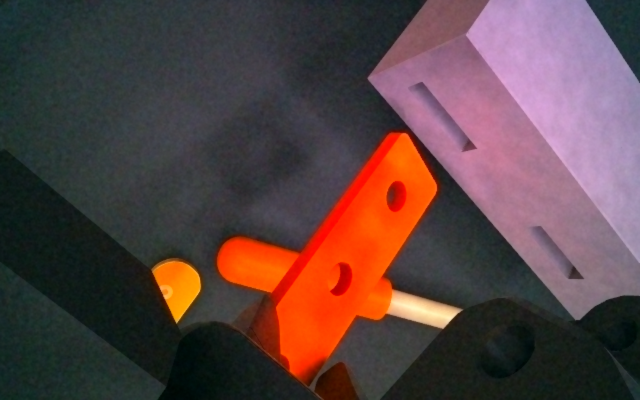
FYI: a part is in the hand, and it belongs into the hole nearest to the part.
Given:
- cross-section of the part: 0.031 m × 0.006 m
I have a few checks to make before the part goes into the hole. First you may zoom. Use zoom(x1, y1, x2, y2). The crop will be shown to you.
zoom(210, 30, 580, 400)
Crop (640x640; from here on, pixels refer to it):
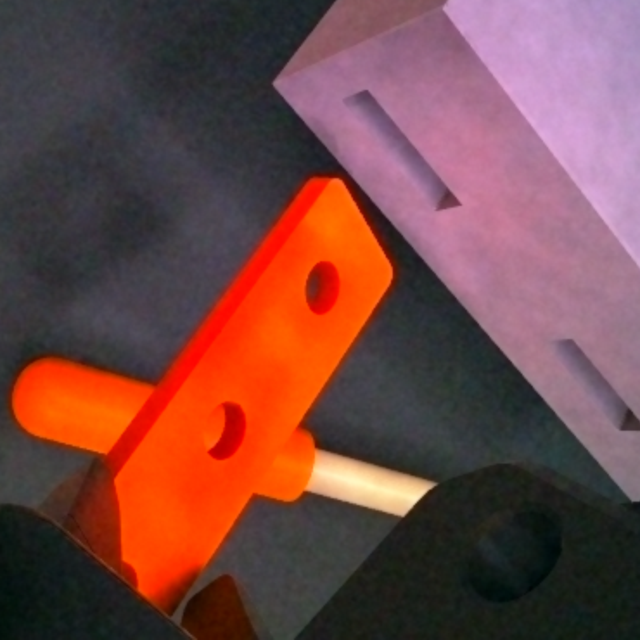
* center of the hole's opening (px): [402, 152]
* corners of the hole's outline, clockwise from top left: [340, 99], [367, 89], [462, 205], [434, 211]
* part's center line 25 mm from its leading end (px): [296, 312]
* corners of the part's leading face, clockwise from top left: [317, 172], [340, 173], [395, 273], [373, 270]
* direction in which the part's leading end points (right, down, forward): [0.56, -0.73, 0.39]
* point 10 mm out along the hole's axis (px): [380, 186]
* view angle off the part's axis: 58°
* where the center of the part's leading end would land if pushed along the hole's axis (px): [387, 178]
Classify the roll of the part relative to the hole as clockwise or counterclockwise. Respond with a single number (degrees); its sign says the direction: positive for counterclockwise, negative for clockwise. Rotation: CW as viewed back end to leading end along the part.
-17
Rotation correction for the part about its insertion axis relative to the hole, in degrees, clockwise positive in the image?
-17
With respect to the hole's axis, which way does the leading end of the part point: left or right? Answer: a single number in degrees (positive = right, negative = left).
1
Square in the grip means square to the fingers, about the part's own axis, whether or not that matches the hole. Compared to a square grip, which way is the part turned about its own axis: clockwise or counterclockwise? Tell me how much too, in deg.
18° clockwise
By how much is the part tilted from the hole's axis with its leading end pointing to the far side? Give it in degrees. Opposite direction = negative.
-1
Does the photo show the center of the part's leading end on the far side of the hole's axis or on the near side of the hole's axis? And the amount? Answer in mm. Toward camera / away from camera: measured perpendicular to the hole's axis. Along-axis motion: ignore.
10.1 mm to the far side
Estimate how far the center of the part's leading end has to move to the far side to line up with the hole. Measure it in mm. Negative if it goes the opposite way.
-10.1
